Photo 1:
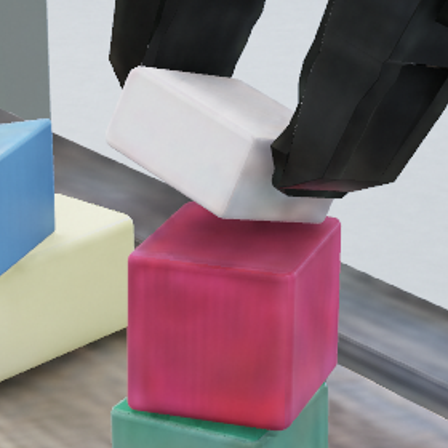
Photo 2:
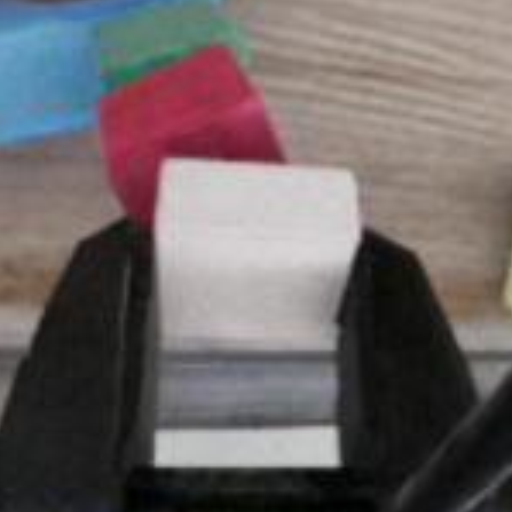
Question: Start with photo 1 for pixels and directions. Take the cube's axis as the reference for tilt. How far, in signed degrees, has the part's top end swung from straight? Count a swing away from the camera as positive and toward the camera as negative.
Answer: +4°
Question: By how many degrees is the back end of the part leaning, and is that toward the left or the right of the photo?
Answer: 22°, toward the right.
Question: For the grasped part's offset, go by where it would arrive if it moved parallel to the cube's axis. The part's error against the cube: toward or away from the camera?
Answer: Away
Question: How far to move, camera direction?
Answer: 2.9 mm toward the camera.
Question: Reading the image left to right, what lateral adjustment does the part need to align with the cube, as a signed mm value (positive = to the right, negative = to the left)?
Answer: +3.9 mm
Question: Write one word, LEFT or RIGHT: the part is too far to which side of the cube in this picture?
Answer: LEFT
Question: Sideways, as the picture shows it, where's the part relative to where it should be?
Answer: Too far left
